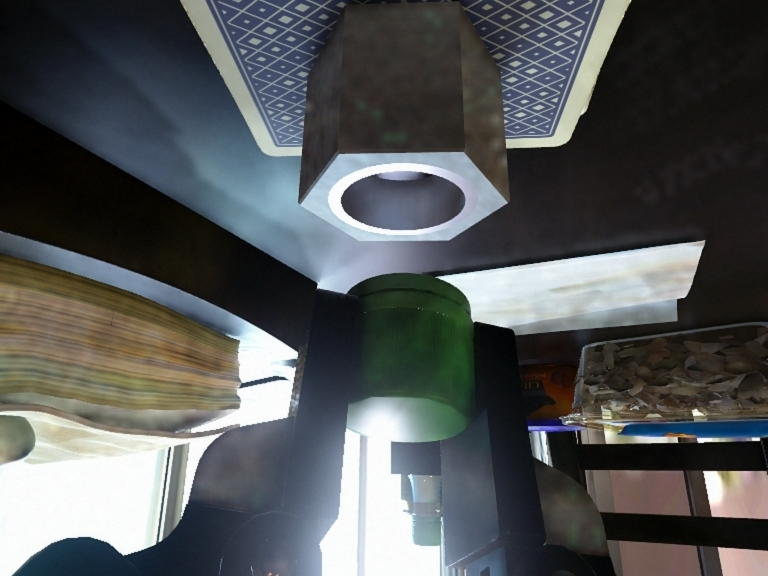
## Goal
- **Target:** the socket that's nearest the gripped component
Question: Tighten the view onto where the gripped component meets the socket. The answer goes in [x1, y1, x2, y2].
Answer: [60, 10, 530, 480]
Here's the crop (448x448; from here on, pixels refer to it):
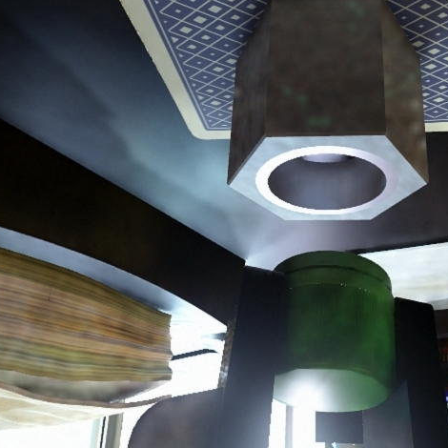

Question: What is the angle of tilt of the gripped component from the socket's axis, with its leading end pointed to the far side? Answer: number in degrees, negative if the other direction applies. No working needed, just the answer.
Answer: 15

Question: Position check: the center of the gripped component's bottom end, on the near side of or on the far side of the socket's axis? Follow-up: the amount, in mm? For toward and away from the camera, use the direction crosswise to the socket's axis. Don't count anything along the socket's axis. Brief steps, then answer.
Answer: Leading end at (329, 285), socket at (326, 184)
Gap along the axis ≈ 24.2 mm
Pushed straight in, it lands at (329, 180)
Its miss has a component of 4.4 px to the near side
Scale that way ≈ 2.15 px/mm
Offset = 4.4 / 2.15 = 2.0 mm
Answer: near side, 2.0 mm

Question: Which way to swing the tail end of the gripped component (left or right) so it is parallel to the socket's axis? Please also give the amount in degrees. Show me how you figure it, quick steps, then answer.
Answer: Leading end at (329, 285)
20 mm back along its center line: (326, 378)
If it were straight, that would be at (329, 385)
The difference has a component of 3.5 px left
At about 5.33 px/mm, that's 3.5 / 5.33 = 0.7 mm
Its tail end leans asin(0.7 / 20) = 2° that way, so its leading end points right
Answer: right, 2 degrees

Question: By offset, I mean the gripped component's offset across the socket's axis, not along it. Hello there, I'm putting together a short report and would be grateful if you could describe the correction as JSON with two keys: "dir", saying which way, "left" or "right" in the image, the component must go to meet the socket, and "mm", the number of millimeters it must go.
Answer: {"dir": "left", "mm": 0.7}

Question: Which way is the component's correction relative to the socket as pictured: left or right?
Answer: Left

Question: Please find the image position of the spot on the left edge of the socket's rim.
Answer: (267, 185)

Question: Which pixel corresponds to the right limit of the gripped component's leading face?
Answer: (391, 287)

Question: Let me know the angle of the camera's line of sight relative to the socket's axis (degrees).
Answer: 62 degrees

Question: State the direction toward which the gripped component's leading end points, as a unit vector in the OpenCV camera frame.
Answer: [0.06, -0.83, 0.56]

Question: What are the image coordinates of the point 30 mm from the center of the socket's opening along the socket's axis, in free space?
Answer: (326, 315)

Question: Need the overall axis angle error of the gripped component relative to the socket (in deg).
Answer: 16 degrees
